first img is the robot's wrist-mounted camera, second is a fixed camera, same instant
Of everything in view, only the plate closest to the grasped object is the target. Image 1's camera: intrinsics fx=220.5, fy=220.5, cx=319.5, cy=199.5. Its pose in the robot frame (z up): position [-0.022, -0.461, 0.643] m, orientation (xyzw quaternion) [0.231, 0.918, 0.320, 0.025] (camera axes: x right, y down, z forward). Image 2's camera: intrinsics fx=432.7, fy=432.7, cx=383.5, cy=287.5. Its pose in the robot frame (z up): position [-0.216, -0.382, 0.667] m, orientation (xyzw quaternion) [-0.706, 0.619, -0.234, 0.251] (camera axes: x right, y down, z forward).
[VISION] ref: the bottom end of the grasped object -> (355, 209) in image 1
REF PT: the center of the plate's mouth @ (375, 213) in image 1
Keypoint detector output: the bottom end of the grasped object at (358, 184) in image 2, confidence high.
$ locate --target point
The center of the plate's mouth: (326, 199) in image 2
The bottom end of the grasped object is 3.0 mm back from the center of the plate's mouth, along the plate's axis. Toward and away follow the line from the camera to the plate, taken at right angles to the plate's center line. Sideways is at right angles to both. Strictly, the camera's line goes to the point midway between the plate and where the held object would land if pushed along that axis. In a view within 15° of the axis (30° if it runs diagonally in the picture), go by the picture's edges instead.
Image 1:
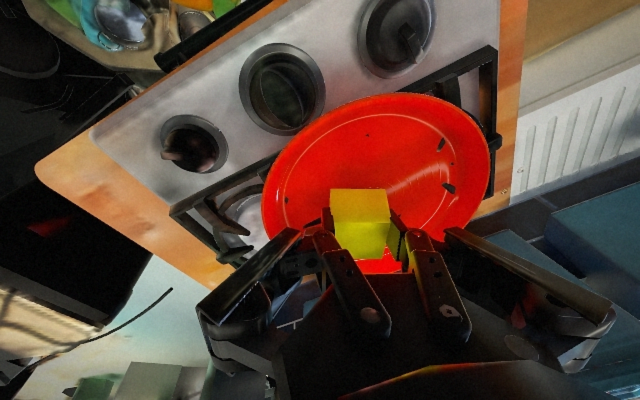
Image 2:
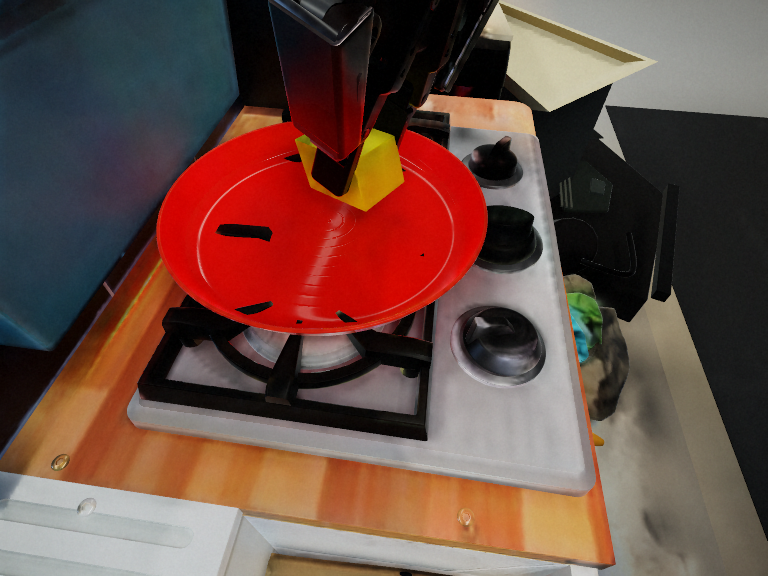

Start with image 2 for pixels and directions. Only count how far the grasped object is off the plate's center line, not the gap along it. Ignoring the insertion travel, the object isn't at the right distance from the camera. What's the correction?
Bring it closer to the camera.

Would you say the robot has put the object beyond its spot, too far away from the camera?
Yes

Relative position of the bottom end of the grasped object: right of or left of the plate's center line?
right

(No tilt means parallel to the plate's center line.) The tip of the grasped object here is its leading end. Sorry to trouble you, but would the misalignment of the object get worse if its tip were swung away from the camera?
No

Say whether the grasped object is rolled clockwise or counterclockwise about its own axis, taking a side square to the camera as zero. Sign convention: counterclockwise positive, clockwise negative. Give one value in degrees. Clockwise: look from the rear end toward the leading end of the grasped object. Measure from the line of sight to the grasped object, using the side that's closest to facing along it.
-35.3

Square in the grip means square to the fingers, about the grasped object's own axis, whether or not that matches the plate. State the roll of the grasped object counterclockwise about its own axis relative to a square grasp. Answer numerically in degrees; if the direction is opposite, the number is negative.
-1.4
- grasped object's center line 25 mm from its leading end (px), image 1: (359, 232)
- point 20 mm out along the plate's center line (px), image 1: (383, 231)
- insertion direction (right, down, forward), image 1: [-0.10, -0.60, 0.79]
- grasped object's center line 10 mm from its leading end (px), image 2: (358, 169)
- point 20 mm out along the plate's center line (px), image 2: (323, 169)
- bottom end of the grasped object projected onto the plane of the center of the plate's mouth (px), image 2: (358, 188)
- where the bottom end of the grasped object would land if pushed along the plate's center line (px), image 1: (354, 206)
